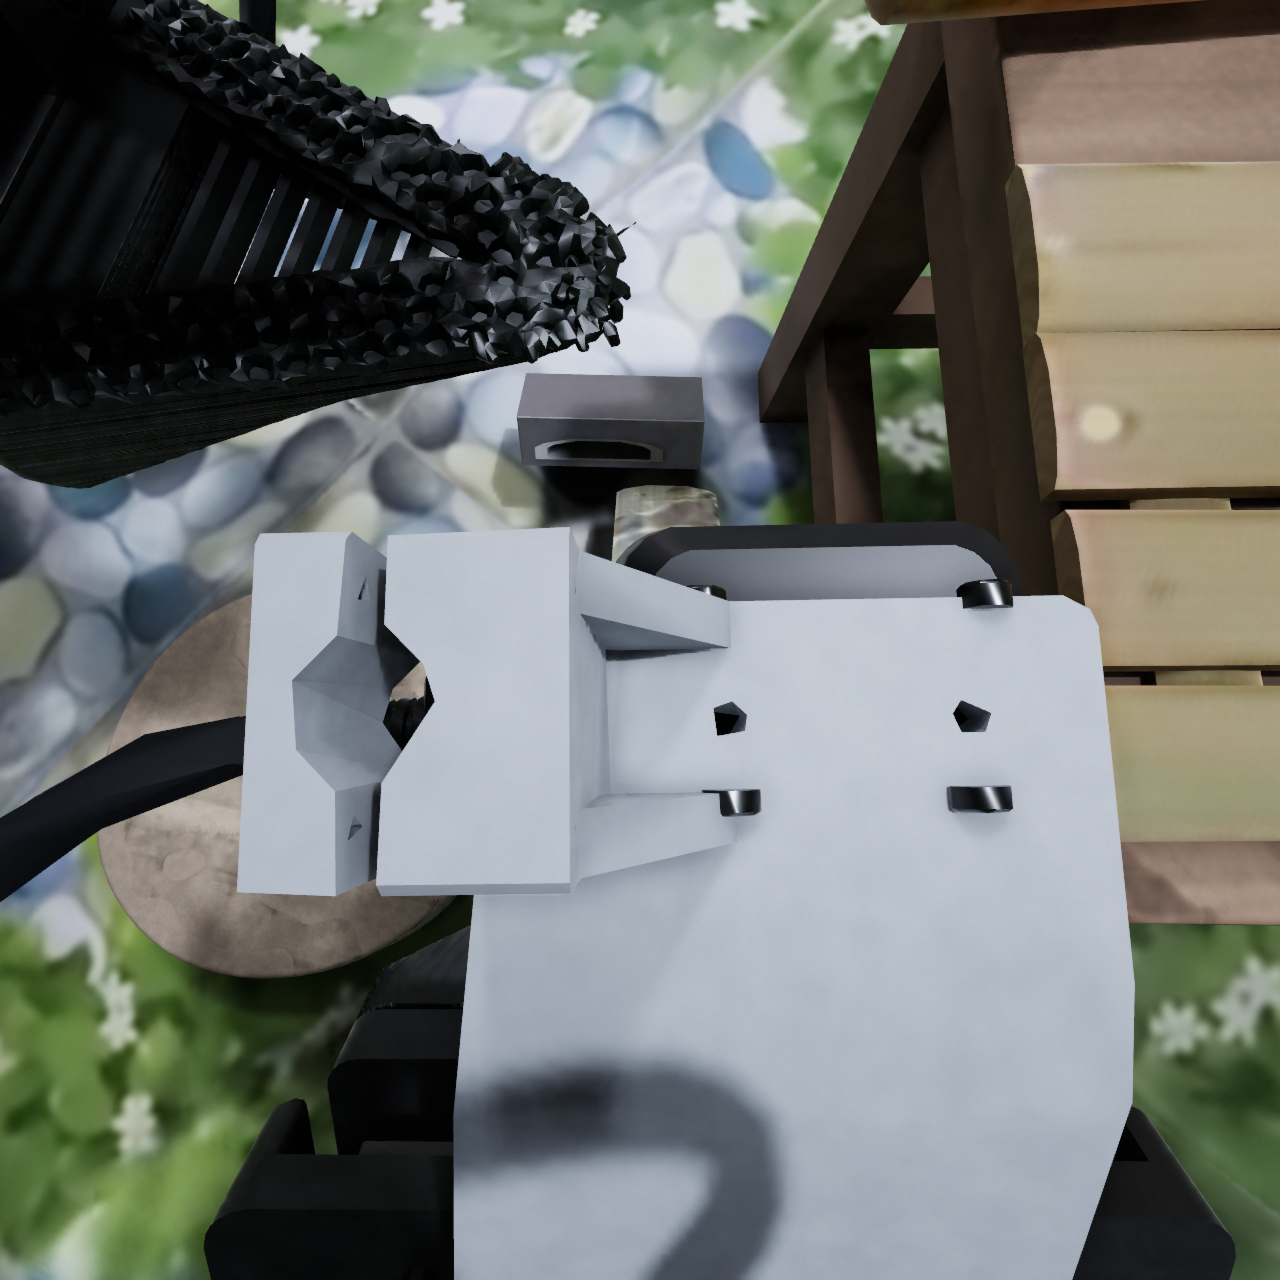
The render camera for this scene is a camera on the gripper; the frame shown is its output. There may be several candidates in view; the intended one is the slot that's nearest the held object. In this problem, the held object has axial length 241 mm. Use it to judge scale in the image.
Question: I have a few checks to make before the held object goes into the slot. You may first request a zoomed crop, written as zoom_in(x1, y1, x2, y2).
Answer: zoom_in(420, 250, 860, 690)
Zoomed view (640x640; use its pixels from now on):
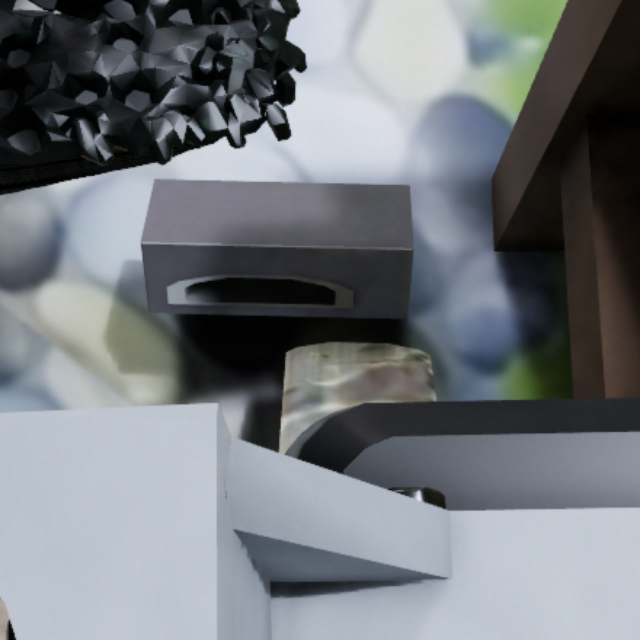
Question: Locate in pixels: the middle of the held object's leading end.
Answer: (358, 354)
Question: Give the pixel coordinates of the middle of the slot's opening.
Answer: (260, 290)
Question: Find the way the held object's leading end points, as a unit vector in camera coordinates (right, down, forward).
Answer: [0.01, -0.60, 0.80]
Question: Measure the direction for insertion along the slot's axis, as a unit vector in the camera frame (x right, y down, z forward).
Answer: [0.02, -0.75, 0.67]
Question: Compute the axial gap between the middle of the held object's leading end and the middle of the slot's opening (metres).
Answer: 0.0057 m
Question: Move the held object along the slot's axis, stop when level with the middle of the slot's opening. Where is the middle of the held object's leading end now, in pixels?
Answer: (358, 344)
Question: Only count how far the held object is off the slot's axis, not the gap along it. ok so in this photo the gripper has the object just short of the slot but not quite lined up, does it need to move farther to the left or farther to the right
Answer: farther to the left
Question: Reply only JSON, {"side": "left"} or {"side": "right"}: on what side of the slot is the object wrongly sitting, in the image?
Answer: {"side": "right"}
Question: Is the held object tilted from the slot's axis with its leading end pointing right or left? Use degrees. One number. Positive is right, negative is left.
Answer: 0
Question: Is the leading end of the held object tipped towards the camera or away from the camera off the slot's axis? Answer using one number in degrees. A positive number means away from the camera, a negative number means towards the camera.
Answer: 11
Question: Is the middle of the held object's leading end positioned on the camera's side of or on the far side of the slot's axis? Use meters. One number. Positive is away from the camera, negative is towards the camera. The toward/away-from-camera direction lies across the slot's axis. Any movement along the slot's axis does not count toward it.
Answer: 0.0188
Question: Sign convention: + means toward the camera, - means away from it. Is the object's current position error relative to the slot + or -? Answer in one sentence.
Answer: The error is -.
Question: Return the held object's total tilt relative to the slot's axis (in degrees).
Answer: 11°
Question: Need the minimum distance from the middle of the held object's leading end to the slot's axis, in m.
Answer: 0.0370 m
